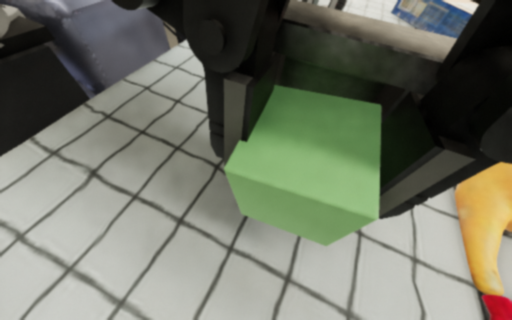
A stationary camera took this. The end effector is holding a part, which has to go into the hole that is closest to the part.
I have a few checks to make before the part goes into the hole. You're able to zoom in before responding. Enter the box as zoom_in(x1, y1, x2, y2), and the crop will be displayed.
zoom_in(220, 20, 470, 270)
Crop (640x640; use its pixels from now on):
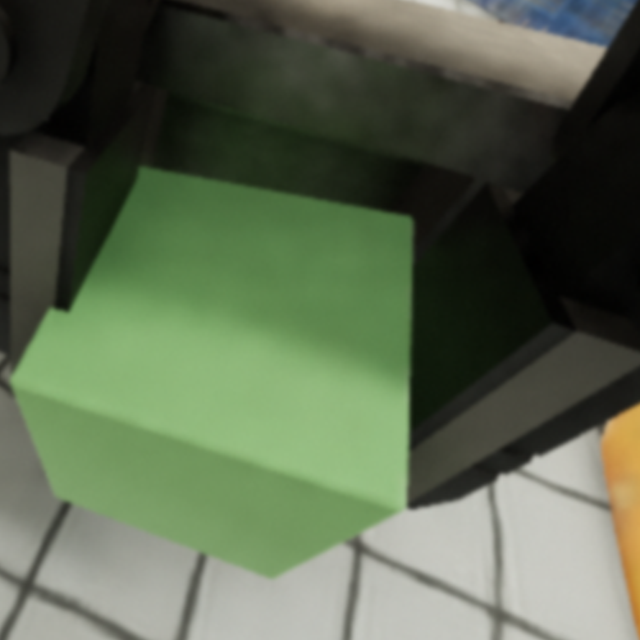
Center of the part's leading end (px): [231, 287]
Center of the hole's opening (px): [243, 258]
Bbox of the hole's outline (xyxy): [108, 85, 477, 372]
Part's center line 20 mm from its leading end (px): [200, 393]
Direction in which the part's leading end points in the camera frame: [0.36, -0.79, 0.50]
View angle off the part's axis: 47°
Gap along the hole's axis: 2.7 mm
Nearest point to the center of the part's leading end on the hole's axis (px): [240, 269]
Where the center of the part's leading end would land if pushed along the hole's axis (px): [234, 276]
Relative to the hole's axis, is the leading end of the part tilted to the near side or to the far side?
Near side
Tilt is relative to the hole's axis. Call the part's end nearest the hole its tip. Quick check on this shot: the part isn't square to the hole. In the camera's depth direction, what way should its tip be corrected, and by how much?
Away from the camera, 4°
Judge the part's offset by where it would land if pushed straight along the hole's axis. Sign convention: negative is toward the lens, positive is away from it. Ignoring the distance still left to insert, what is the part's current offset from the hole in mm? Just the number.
3.8
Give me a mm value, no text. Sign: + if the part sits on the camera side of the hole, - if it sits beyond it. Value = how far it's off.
-3.8
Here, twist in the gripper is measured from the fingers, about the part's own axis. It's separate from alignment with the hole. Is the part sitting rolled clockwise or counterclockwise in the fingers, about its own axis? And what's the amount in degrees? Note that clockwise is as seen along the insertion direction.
8° counterclockwise
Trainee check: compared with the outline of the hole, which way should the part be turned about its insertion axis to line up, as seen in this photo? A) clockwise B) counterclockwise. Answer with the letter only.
A
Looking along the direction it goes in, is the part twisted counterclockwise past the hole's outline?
Yes.
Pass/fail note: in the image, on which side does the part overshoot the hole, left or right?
Left
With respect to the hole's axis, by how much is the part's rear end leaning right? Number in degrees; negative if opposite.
-1
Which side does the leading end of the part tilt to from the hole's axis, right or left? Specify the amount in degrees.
1° right
